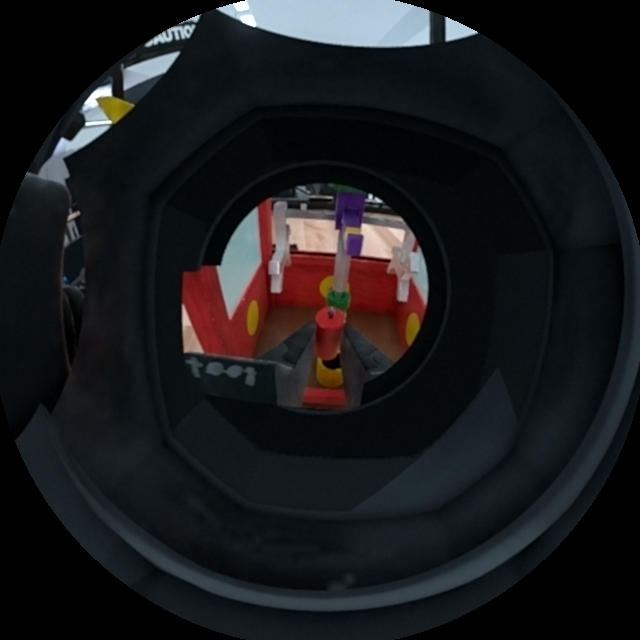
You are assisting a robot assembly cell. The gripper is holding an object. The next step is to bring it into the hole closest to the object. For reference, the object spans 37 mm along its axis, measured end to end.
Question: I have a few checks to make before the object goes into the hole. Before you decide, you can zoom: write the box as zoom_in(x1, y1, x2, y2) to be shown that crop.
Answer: zoom_in(260, 290, 380, 410)
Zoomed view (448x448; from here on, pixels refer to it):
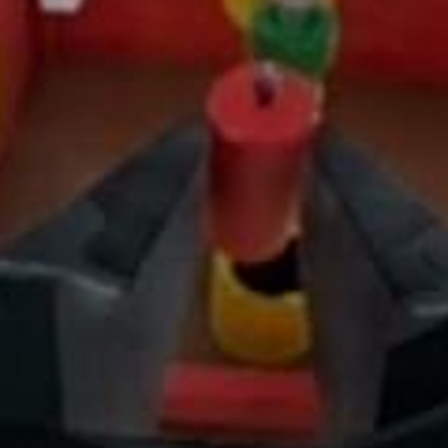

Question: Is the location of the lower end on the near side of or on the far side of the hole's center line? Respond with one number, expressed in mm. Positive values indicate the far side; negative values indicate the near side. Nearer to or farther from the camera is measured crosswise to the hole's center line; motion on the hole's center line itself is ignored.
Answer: -4.1

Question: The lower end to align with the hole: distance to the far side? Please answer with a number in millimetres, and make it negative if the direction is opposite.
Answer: 4.1

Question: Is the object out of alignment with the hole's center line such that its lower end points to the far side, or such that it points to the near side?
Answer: Far side

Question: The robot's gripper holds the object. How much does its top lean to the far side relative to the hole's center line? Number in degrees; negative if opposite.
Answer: -10.0

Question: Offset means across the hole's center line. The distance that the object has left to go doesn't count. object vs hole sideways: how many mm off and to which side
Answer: 5.1 mm, left
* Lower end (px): (247, 225)
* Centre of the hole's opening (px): (272, 262)
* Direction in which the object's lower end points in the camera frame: [-0.04, 0.61, 0.79]
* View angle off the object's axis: 30.4 deg
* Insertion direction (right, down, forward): [-0.05, 0.74, 0.67]
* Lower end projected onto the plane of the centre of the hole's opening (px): (241, 276)
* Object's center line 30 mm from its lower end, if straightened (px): (262, 82)
